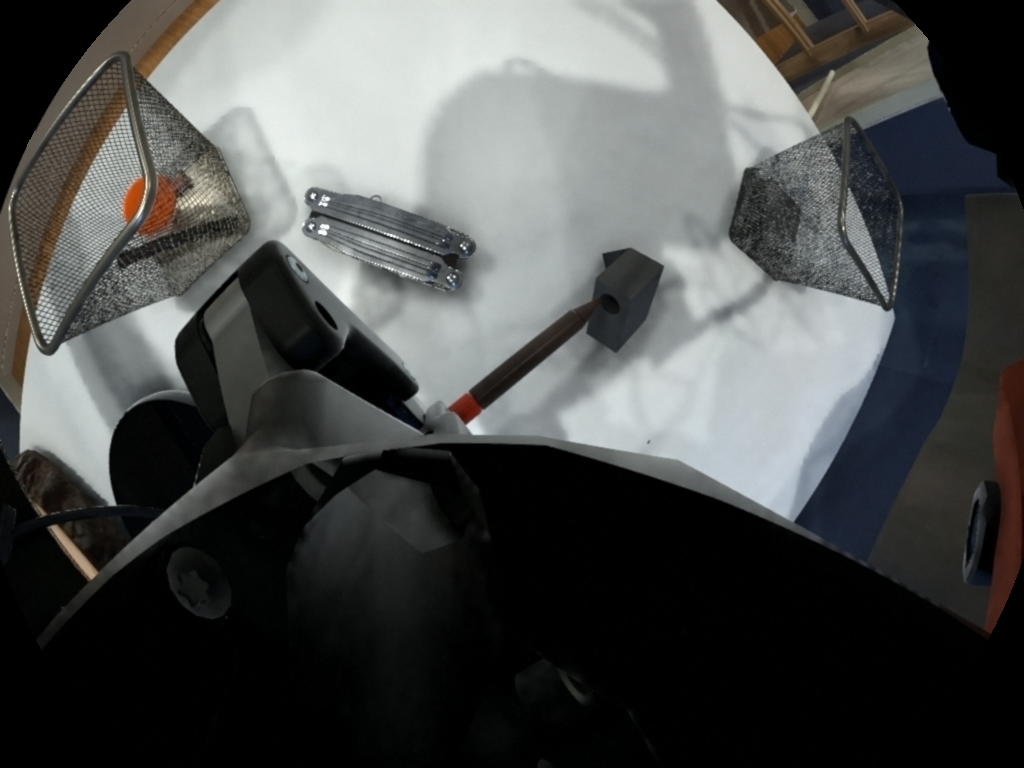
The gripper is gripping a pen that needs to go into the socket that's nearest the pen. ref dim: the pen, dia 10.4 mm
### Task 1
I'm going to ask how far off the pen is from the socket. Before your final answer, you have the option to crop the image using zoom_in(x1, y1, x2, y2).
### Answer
zoom_in(550, 250, 650, 350)
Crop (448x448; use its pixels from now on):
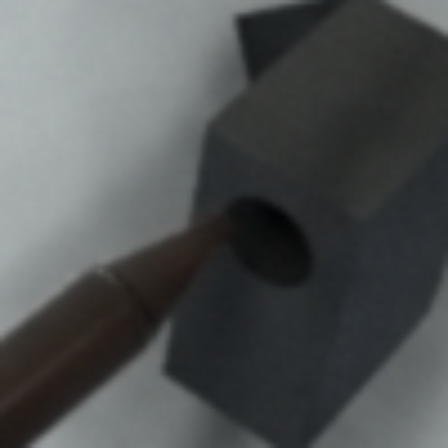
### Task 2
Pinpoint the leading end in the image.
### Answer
[225, 220]
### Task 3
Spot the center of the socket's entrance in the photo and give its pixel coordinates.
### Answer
[267, 242]
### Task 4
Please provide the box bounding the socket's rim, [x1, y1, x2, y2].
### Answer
[222, 196, 312, 287]
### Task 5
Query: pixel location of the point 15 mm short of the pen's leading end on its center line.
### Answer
[127, 300]
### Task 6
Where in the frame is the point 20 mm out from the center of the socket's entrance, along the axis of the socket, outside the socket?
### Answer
[159, 347]
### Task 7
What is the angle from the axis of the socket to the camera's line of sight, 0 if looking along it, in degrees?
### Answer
50
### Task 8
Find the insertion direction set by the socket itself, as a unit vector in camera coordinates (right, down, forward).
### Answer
[0.68, -0.64, 0.36]
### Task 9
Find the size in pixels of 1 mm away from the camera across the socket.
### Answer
5.9
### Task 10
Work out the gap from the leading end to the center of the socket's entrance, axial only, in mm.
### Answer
5.0
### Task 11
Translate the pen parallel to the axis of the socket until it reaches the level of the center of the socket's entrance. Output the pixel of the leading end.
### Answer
[252, 196]
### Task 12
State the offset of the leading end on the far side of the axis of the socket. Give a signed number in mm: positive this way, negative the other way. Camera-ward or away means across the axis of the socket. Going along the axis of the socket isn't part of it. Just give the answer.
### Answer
-3.5
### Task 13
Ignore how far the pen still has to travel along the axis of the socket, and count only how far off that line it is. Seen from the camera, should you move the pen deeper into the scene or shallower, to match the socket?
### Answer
Deeper
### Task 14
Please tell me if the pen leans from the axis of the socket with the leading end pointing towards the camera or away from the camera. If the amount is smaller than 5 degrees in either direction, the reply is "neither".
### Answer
towards
